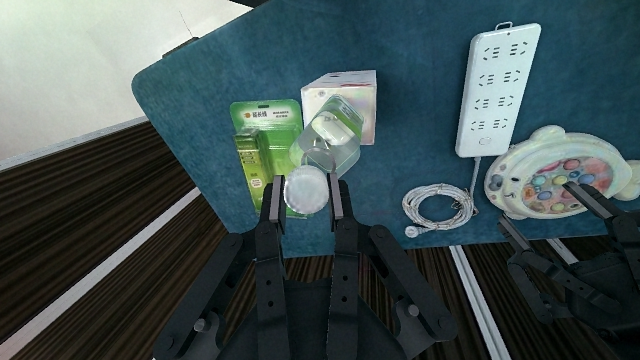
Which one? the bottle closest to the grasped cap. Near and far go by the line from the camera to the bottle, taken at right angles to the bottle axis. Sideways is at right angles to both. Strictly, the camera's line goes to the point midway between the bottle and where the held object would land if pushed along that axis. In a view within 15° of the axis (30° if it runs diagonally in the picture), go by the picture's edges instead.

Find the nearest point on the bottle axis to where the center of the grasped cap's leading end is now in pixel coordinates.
(309, 184)
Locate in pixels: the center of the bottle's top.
(318, 164)
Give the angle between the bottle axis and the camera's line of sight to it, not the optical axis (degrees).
30
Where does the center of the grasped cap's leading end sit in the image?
(306, 184)
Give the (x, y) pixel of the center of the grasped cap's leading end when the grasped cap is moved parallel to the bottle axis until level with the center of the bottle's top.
(315, 164)
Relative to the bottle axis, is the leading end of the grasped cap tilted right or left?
Left
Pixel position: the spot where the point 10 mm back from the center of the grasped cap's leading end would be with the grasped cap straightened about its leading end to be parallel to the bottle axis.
(303, 191)
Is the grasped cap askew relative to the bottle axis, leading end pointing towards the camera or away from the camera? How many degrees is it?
11 deg away
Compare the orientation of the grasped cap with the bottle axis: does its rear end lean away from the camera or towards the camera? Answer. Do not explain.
Towards
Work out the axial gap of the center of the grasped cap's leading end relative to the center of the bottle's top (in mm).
32
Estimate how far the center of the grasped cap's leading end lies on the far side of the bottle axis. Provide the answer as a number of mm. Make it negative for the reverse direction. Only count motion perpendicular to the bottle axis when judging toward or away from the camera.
1
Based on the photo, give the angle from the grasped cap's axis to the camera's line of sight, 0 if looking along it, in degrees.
27
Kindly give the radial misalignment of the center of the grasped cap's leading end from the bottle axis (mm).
2
